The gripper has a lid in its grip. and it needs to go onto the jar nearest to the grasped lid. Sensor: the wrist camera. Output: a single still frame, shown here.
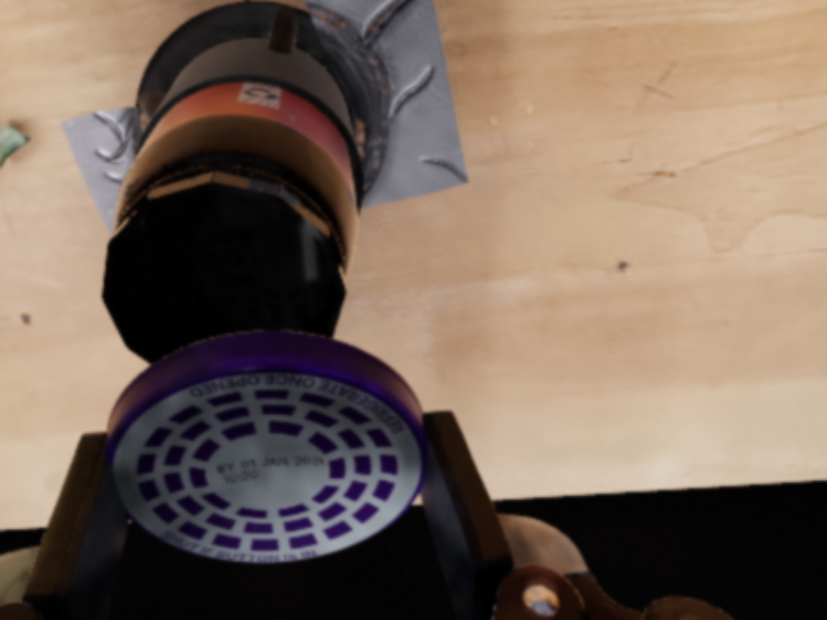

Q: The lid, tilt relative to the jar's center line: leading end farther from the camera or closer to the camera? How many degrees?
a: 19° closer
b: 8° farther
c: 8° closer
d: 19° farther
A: c

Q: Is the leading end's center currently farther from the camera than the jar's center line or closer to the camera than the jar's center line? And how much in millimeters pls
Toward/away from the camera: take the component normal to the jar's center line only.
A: 15.2 mm farther

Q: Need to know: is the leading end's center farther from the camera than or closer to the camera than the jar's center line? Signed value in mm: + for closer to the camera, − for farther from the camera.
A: -15.2

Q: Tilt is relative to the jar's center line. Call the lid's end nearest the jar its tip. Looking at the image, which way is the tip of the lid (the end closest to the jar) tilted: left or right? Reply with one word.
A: left

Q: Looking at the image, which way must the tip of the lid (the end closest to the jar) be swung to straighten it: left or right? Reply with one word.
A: right
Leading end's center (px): (267, 443)
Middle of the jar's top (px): (222, 295)
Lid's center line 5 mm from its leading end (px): (267, 464)
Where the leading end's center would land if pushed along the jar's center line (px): (273, 352)
